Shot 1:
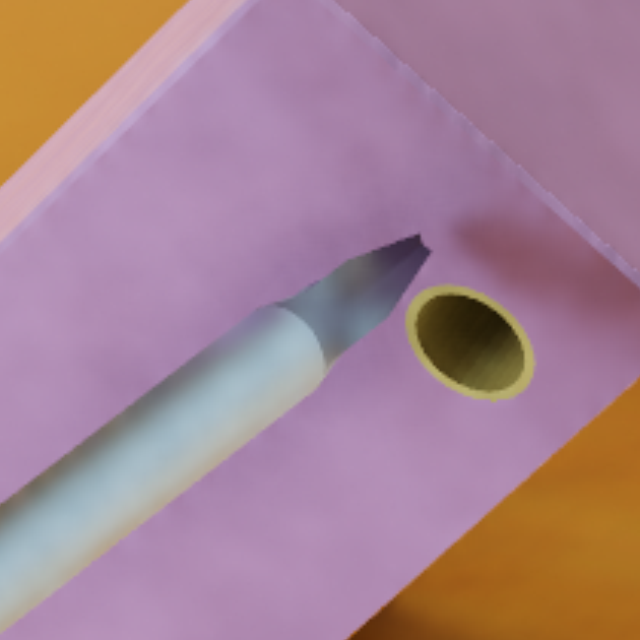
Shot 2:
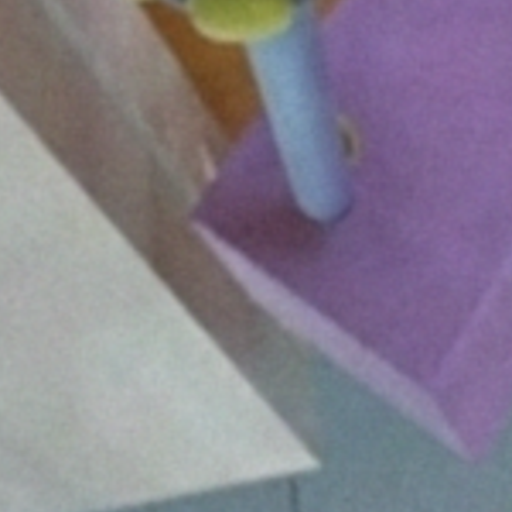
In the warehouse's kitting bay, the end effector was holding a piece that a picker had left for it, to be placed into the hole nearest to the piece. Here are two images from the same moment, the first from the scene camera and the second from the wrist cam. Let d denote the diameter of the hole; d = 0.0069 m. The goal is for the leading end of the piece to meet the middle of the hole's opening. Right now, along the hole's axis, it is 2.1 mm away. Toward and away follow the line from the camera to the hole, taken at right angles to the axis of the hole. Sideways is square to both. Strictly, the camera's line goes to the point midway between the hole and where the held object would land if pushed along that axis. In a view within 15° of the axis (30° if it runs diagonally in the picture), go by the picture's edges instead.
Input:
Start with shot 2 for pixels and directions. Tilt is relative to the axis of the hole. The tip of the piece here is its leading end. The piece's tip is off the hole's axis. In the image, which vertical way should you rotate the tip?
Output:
Down

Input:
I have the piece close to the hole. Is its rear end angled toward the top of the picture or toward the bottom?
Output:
Bottom

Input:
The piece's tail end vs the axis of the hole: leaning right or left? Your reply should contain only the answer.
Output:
right

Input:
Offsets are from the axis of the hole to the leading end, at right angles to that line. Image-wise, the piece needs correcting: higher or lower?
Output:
Higher

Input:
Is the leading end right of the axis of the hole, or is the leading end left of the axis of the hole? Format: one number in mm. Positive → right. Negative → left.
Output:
1.8

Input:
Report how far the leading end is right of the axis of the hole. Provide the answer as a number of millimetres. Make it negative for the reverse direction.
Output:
1.8
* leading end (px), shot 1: (419, 246)
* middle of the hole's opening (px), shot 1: (470, 343)
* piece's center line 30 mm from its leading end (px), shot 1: (102, 489)
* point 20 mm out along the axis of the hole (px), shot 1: (312, 553)
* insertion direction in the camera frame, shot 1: [0.45, -0.58, 0.68]
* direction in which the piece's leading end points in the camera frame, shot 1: [0.58, -0.44, 0.68]
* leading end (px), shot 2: (332, 221)
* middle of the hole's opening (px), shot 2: (319, 149)
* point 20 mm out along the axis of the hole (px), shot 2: (272, 69)
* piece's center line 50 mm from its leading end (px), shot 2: (289, 62)
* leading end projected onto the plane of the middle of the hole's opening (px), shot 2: (337, 228)
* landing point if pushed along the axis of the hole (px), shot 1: (435, 224)

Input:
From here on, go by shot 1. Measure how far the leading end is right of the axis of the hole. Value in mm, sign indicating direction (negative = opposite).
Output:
-5.6

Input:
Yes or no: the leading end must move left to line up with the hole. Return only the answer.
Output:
no
